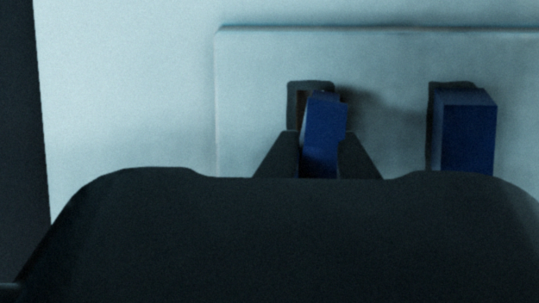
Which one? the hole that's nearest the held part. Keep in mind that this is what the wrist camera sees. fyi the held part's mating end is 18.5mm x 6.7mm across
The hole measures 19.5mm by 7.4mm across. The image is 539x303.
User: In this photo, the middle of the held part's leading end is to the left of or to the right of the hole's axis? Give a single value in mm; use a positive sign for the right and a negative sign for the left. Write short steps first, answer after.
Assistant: Leading end at [319, 124], hole at [310, 126]
Gap along the axis ≈ 1.4 mm
Pushed straight in, it lands at [319, 122]
Its miss has a component of 9.0 px to the right
Scale that way ≈ 3.88 px/mm
Offset = 9.0 / 3.88 = 2.3 mm
=> 2.3
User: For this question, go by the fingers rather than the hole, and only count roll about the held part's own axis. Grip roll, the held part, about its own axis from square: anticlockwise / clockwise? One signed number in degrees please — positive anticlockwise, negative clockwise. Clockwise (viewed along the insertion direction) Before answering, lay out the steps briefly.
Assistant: Across its leading end, its midline runs from [306, 122] to [332, 126]
Square in the fingers, that would run from [306, 124] to [332, 124]
So it's rolled about 11° clockwise
=> -11
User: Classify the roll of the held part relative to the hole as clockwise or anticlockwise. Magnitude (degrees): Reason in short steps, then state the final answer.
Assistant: Across its leading end, its midline runs from [306, 122] to [332, 126]
Matched to the hole, that would run from [306, 124] to [332, 124]
So it's rolled about 11° clockwise
=> clockwise, 11 degrees
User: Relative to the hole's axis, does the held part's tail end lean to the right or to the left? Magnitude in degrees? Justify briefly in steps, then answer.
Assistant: Leading end at [319, 124]
20 mm back along its center line: [319, 157]
If it were straight, that would be at [317, 149]
The difference has a component of 2.1 px to the right
At about 4.35 px/mm, that's 2.1 / 4.35 = 0.5 mm
Its tail end leans asin(0.5 / 20) = 1° that way, so its leading end points to the left
=> right, 1 degree
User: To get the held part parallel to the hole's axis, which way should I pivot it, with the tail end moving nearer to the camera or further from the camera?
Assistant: nearer
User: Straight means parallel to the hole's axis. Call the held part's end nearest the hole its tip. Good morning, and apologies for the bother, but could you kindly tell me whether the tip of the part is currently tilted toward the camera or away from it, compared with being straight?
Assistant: Toward
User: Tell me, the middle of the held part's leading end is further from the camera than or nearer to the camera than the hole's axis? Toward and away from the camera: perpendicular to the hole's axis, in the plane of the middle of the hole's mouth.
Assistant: nearer
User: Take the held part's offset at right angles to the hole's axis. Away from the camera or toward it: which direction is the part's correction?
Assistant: Away from the camera.
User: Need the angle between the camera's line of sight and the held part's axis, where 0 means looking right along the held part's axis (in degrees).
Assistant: 23 degrees
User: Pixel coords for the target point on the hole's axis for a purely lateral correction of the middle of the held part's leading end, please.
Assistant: [310, 127]
